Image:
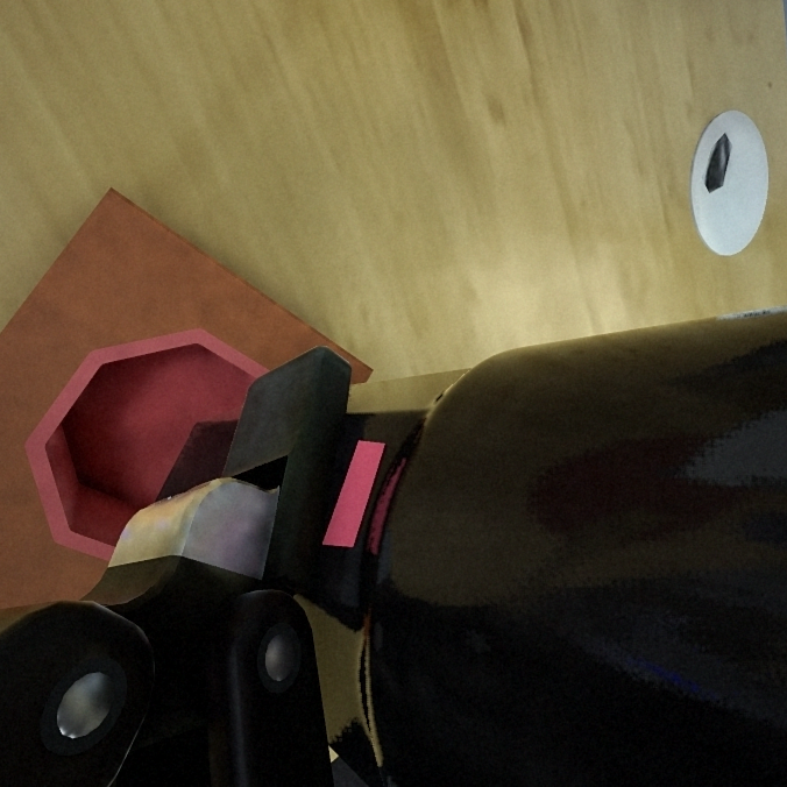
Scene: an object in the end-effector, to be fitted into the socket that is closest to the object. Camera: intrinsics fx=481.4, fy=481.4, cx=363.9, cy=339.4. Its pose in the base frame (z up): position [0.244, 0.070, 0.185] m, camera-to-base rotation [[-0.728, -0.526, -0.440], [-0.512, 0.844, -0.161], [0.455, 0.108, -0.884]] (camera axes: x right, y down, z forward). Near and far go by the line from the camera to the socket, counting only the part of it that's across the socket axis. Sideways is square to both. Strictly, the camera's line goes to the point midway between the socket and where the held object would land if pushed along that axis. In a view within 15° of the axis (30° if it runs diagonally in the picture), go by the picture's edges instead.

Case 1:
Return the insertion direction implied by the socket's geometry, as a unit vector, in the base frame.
[0.00, 0.00, -1.00]
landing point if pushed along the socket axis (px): (240, 476)
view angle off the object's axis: 33°
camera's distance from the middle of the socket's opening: 14.8 cm
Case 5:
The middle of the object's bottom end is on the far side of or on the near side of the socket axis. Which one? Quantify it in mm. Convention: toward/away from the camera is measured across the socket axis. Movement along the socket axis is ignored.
far side, 16 mm
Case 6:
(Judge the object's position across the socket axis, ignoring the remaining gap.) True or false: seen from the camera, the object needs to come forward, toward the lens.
True
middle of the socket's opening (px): (176, 452)
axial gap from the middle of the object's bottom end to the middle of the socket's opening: 16 mm
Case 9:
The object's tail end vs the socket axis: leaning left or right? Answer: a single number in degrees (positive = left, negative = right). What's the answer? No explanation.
-20
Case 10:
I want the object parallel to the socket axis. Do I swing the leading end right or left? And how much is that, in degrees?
right, 20°
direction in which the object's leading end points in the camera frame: [-0.69, 0.08, 0.72]
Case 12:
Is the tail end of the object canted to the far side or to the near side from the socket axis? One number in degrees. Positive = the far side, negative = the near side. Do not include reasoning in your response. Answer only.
-3
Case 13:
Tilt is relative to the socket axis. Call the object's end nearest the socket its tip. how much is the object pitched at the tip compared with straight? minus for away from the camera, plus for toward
-3°
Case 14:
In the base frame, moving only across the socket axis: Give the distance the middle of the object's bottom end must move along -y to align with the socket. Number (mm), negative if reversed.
-2
